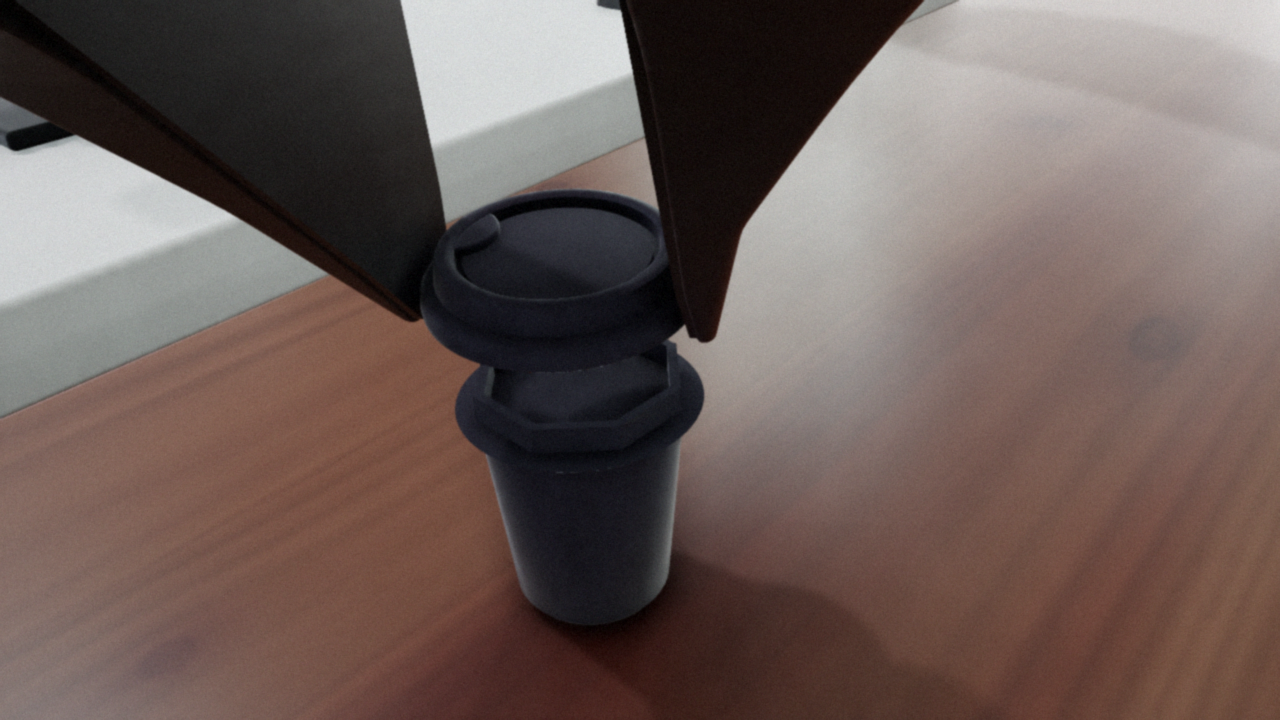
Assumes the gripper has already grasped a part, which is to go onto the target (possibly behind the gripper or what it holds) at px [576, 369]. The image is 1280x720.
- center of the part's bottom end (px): (561, 291)
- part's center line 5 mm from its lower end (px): (558, 257)
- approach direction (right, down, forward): [0.04, 0.85, 0.53]
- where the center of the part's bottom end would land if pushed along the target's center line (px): (570, 386)
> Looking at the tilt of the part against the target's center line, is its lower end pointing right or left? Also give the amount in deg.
right, 1 degree
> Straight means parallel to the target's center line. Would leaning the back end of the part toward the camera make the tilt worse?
Yes
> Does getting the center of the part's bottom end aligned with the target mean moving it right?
yes
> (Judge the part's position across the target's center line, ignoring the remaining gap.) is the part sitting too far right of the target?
no
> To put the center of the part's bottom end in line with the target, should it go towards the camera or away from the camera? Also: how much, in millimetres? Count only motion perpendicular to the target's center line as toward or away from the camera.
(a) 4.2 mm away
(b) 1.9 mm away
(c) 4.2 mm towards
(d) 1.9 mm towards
a
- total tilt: 4 degrees
